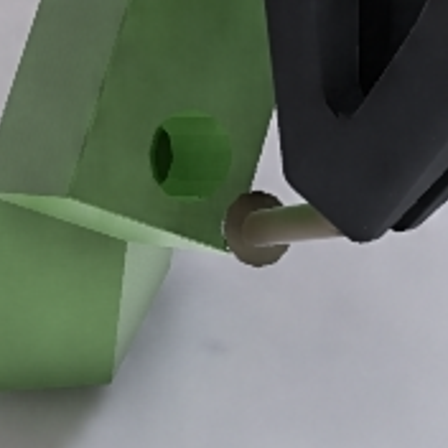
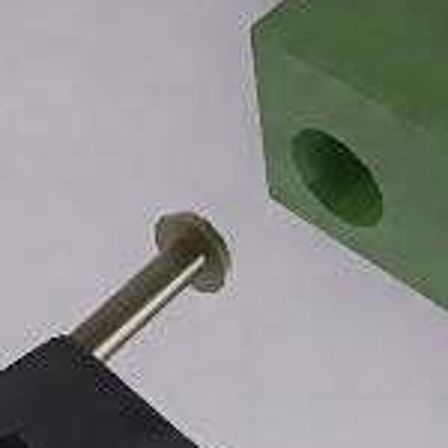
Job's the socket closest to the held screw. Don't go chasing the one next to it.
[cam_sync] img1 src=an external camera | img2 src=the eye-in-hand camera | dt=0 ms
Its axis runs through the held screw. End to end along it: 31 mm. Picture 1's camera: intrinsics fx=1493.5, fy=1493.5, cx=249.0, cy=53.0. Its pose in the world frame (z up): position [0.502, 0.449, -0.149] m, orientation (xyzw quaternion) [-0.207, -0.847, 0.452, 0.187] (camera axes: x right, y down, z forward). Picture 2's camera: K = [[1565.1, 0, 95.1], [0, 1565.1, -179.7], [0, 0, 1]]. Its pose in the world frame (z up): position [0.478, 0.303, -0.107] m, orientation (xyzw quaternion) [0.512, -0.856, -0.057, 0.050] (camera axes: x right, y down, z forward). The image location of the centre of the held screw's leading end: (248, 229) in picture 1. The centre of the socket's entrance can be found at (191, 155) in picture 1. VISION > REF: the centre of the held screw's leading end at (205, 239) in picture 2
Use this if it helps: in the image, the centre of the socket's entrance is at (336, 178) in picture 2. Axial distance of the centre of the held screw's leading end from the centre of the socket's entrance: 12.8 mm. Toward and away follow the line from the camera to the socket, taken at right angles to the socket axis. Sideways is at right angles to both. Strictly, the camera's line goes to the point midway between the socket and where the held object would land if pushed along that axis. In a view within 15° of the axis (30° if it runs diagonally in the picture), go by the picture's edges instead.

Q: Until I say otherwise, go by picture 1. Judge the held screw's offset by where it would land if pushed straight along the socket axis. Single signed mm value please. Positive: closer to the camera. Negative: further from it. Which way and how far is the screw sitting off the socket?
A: -2.7
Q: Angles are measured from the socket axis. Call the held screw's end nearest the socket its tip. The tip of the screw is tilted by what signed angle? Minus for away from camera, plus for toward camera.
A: -5°
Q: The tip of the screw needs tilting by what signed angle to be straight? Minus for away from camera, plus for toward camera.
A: +5°
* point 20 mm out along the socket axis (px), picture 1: (262, 156)
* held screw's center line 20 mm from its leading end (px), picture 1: (319, 220)
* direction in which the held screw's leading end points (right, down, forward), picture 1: [-0.44, 0.16, 0.88]
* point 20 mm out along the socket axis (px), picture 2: (215, 290)
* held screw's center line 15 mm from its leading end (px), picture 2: (118, 320)
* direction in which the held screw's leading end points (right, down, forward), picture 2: [0.67, -0.41, 0.62]
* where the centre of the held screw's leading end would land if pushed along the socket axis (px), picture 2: (280, 172)
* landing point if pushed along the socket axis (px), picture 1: (203, 225)
